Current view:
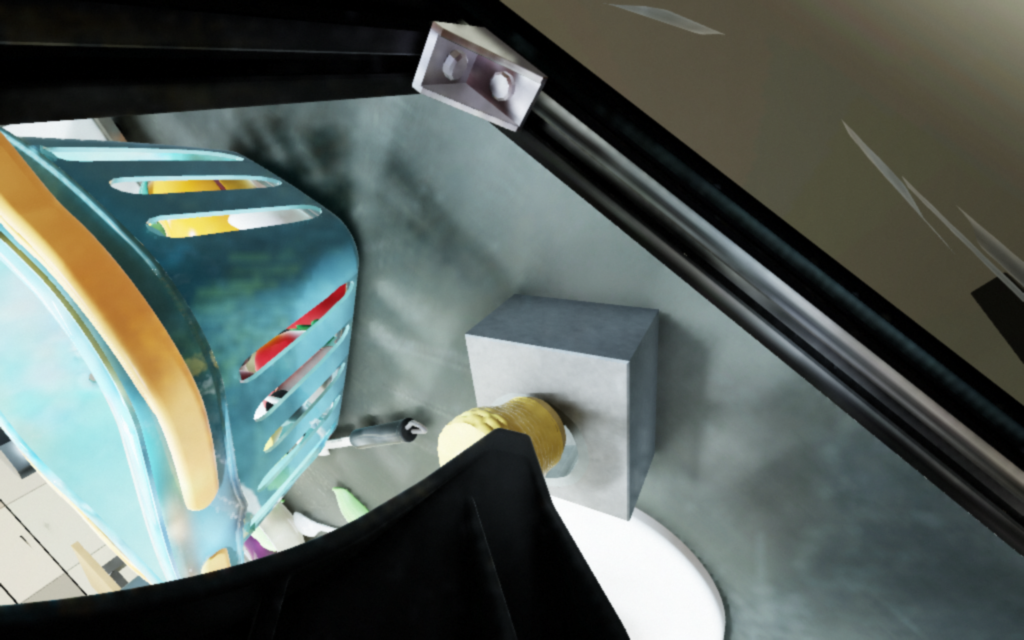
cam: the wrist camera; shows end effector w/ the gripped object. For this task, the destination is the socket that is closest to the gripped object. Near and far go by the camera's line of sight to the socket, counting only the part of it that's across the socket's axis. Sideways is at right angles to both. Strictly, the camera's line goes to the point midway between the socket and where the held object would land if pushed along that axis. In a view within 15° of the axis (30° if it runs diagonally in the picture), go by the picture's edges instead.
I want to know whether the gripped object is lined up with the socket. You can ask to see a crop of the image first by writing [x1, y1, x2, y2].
[430, 280, 650, 500]
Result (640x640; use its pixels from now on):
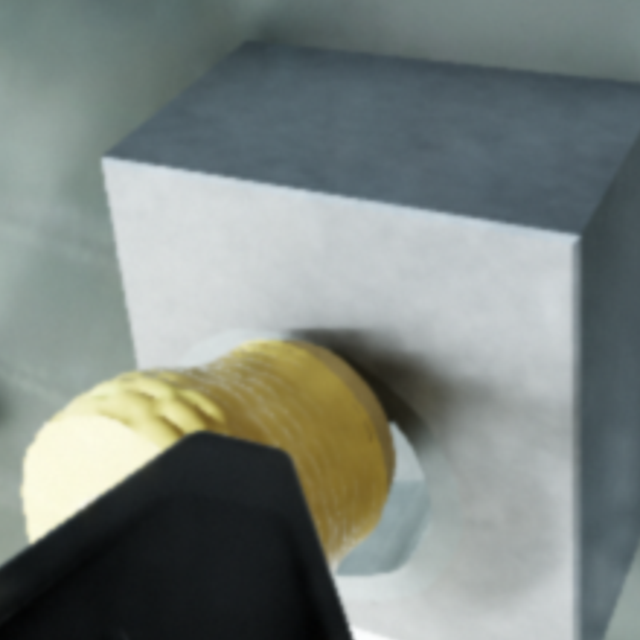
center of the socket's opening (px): (305, 469)
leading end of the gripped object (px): (318, 426)
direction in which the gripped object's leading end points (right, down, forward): [0.64, -0.28, 0.71]
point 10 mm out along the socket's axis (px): (271, 516)
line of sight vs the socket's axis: 49°
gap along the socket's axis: 4 mm
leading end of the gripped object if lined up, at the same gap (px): (292, 487)
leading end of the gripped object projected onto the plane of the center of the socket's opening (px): (331, 408)

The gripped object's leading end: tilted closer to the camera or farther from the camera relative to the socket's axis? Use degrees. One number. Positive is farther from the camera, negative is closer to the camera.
1

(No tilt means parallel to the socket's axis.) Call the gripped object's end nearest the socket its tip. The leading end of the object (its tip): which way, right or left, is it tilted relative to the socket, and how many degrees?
Right, 13°

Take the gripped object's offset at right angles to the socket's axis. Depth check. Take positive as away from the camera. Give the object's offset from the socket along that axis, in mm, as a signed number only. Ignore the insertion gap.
-13

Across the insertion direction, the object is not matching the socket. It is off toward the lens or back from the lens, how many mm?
Toward the lens, 13 mm.
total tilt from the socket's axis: 13°
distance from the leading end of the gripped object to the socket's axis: 13 mm
